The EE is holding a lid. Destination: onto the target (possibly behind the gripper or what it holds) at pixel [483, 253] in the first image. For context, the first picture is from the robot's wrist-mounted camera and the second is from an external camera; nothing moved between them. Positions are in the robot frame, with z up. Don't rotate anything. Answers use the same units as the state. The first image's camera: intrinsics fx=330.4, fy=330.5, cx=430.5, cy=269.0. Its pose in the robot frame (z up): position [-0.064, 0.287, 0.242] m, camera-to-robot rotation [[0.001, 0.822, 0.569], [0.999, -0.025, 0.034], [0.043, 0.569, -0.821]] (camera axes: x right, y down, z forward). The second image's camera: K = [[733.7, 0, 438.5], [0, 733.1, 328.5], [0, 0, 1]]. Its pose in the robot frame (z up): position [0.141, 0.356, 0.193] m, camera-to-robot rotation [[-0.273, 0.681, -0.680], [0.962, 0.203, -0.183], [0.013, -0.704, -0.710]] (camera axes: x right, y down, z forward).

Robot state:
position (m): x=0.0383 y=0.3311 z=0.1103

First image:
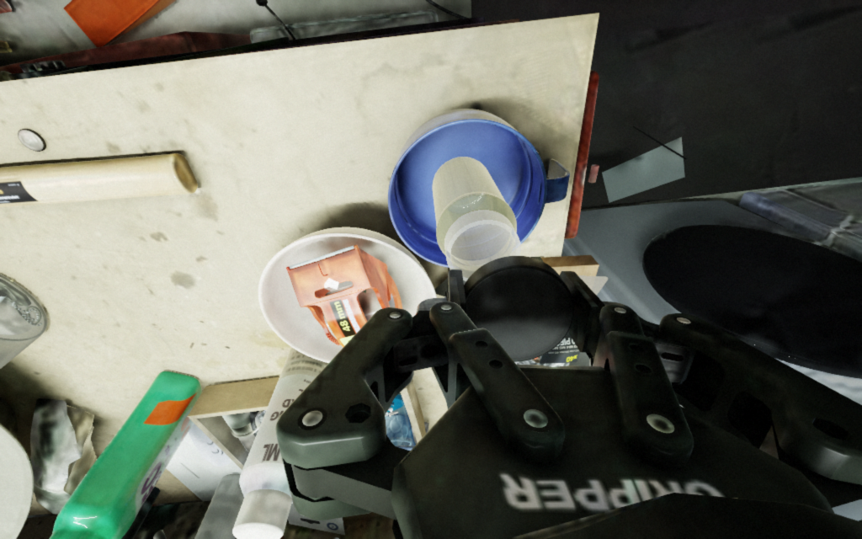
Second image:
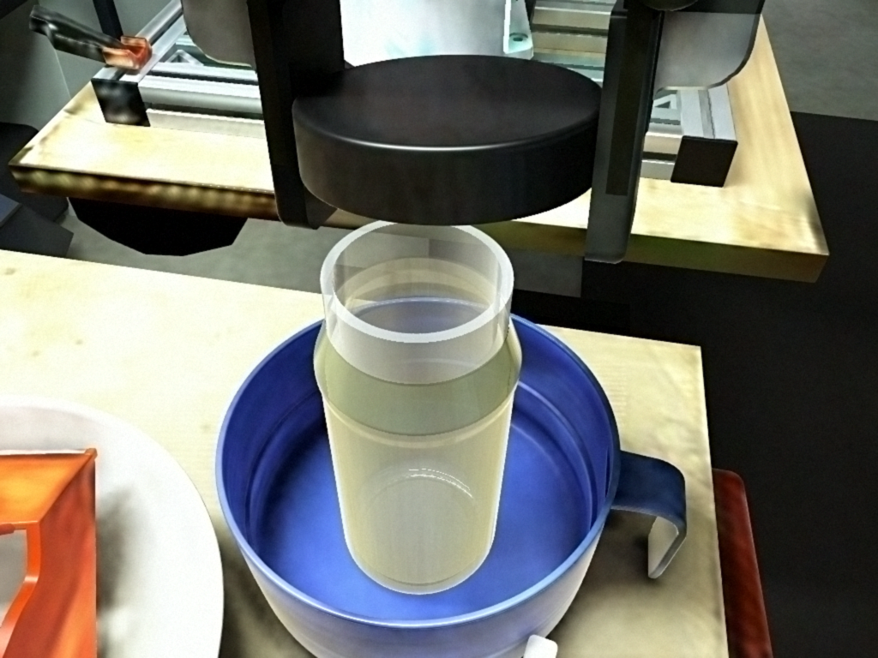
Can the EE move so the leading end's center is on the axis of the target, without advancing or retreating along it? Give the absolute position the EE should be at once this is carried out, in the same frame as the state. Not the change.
x=0.0307 y=0.3227 z=0.1103
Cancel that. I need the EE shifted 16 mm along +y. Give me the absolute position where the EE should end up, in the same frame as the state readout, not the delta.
x=0.0383 y=0.3471 z=0.1103
